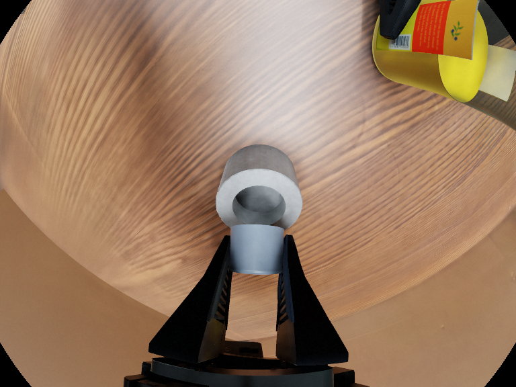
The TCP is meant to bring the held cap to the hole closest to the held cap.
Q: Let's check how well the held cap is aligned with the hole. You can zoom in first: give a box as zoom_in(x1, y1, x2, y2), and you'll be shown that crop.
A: zoom_in(190, 170, 340, 320)
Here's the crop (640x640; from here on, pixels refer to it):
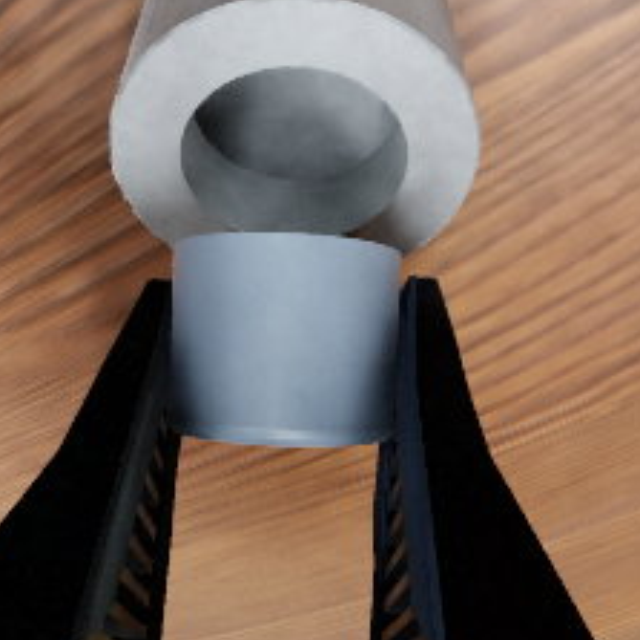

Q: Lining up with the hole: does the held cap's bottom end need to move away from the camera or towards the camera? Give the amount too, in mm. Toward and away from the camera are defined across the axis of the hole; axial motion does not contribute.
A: 0.3 mm away

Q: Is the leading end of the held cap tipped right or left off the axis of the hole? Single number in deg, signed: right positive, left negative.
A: 1

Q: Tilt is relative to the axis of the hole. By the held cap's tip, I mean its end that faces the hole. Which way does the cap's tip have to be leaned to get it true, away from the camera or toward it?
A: Away

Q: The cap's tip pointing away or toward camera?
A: toward
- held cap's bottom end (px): [287, 252]
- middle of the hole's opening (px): [294, 161]
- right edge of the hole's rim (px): [407, 163]
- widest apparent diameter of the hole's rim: 228 px
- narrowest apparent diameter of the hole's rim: 175 px
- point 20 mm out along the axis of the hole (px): [292, 251]
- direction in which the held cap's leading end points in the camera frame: [0.04, -0.94, 0.32]
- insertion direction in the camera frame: [0.02, -0.59, 0.81]

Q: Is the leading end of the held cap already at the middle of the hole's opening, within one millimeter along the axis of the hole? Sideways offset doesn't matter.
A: no
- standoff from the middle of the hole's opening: 20.6 mm
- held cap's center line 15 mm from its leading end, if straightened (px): [285, 335]
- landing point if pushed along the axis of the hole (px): [289, 160]
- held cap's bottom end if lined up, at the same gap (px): [292, 254]
